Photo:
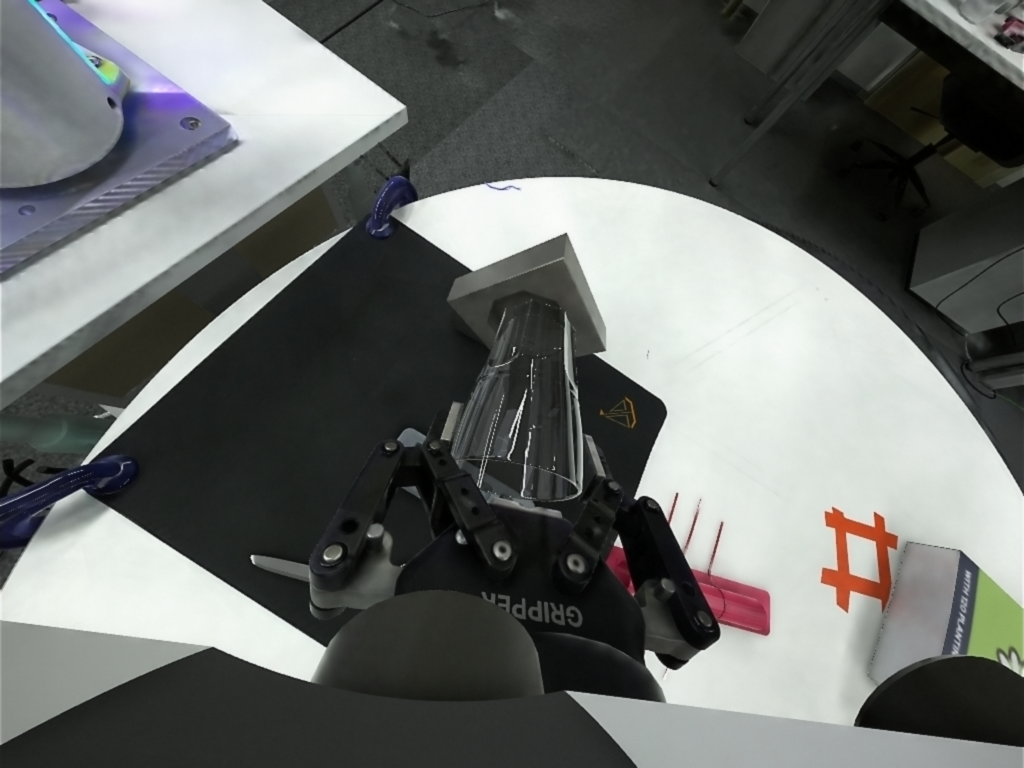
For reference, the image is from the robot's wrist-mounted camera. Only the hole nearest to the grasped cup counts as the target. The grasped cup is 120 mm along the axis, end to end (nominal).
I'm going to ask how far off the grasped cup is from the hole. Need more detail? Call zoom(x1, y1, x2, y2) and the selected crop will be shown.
zoom(420, 220, 720, 520)
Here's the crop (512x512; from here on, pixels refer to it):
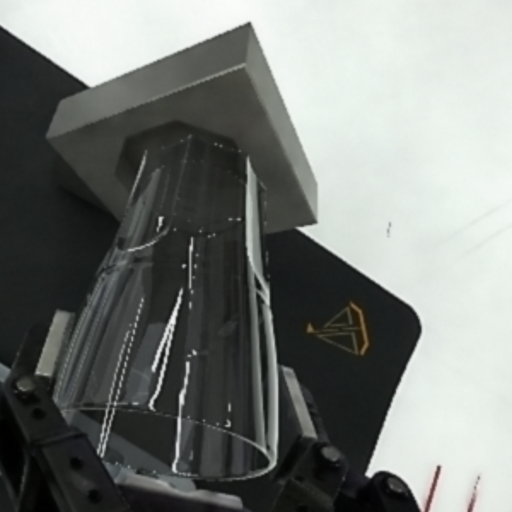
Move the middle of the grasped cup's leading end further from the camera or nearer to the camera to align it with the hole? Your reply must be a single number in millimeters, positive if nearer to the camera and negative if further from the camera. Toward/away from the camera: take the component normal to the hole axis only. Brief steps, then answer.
Leading end at (198, 184), hole at (182, 176)
Gap along the axis ≈ 6.0 mm
Pushed straight in, it lands at (200, 175)
Its miss has a component of 4.6 px nearer to the camera
Scale that way ≈ 1.51 px/mm
Offset = 4.6 / 1.51 = 3.0 mm
Answer: -3.0
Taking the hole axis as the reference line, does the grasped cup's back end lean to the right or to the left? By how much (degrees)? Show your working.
Leading end at (198, 184)
50 mm back along its center line: (183, 275)
If it were straight, that would be at (183, 275)
The difference has a component of 0.5 px to the left
At about 2.47 px/mm, that's 0.5 / 2.47 = 0.2 mm
Its back end leans asin(0.2 / 50) = 0° that way
Answer: 0°
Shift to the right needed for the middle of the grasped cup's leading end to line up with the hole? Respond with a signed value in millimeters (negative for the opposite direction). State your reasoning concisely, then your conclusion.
Leading end at (198, 184), hole at (182, 176)
Gap along the axis ≈ 6.0 mm
Pushed straight in, it lands at (200, 175)
Its miss has a component of 16.8 px to the right
Scale that way ≈ 2.15 px/mm
Offset = 16.8 / 2.15 = 7.8 mm
Answer: -7.8
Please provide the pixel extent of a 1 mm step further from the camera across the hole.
1.5
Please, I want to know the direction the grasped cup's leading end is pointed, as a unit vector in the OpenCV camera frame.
[0.17, -0.83, 0.53]
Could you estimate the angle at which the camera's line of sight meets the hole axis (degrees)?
47
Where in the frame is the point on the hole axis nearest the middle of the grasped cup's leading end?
(181, 186)
